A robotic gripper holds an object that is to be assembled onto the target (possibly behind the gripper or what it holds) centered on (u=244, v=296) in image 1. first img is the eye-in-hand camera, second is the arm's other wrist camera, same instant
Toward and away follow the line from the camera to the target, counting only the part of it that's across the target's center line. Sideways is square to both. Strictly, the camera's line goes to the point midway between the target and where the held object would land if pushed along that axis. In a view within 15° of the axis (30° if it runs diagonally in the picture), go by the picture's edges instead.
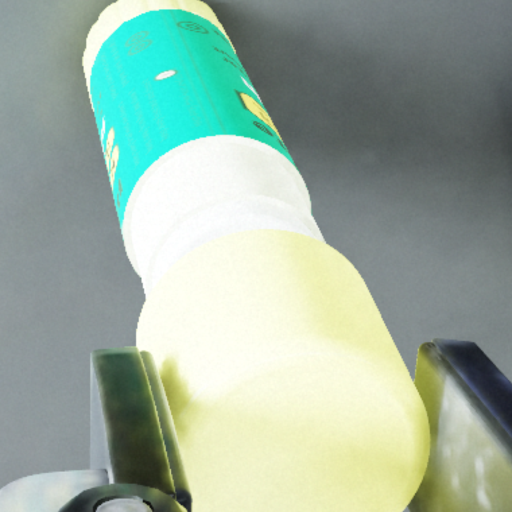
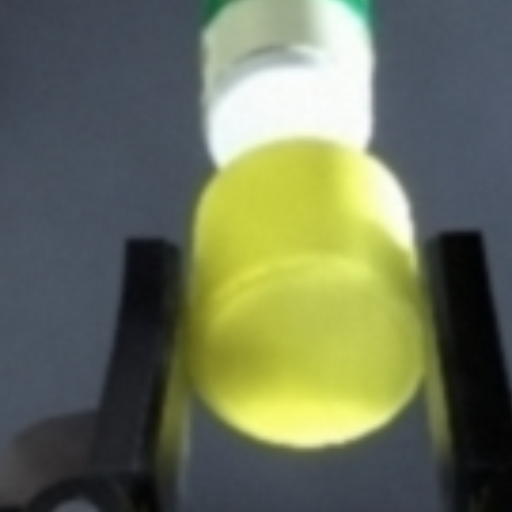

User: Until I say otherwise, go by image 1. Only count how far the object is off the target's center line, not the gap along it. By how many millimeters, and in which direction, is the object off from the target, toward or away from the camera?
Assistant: 4 mm toward the camera
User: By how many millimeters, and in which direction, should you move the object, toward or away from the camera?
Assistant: 4 mm away from the camera
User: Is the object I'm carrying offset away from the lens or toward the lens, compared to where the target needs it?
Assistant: It's offset toward the lens.
